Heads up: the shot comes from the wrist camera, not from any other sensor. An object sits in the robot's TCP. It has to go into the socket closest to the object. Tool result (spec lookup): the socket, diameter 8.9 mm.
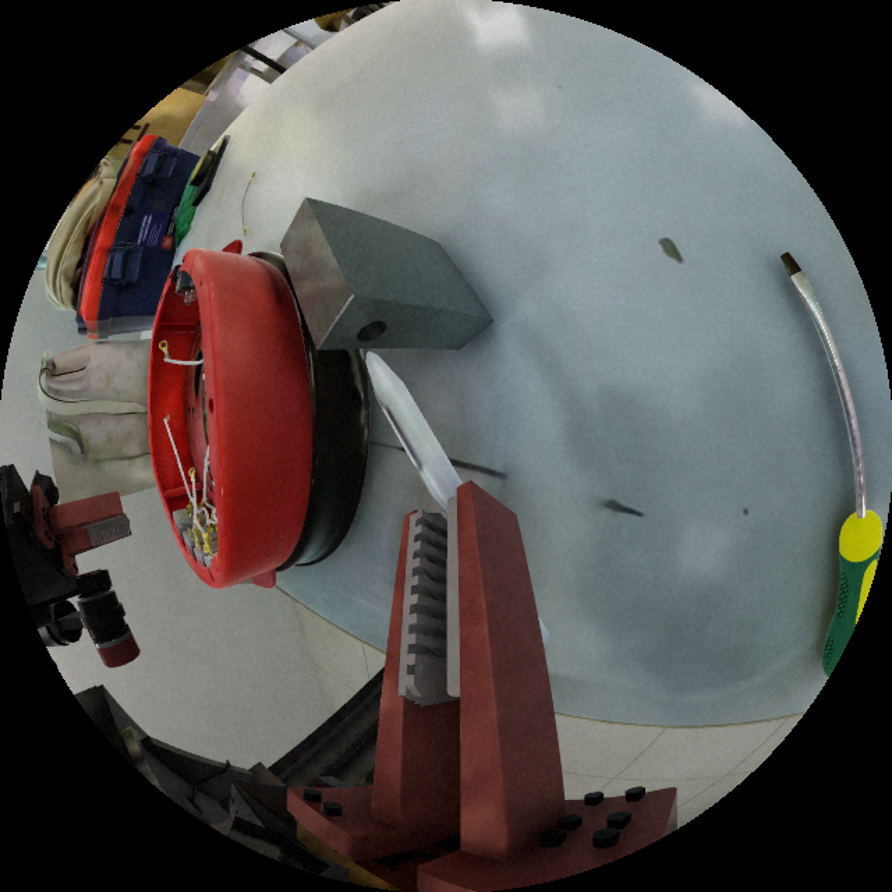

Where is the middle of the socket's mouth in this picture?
[371, 331]
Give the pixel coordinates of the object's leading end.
[368, 352]
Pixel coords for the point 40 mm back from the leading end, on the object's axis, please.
[442, 481]
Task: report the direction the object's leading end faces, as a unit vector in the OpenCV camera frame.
[-0.51, -0.86, 0.11]
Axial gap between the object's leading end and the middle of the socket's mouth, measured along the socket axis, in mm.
4.1 mm
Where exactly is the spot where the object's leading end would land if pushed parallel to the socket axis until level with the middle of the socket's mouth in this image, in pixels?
[362, 340]
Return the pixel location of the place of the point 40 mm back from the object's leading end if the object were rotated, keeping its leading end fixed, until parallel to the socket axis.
[434, 485]
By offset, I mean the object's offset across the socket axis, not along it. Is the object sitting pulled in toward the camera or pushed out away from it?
Pushed out away from the camera, 2.3 mm.
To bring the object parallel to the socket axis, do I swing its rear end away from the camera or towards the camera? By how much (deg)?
Away, 1°
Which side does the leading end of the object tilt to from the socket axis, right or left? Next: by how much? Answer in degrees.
Left, 3°
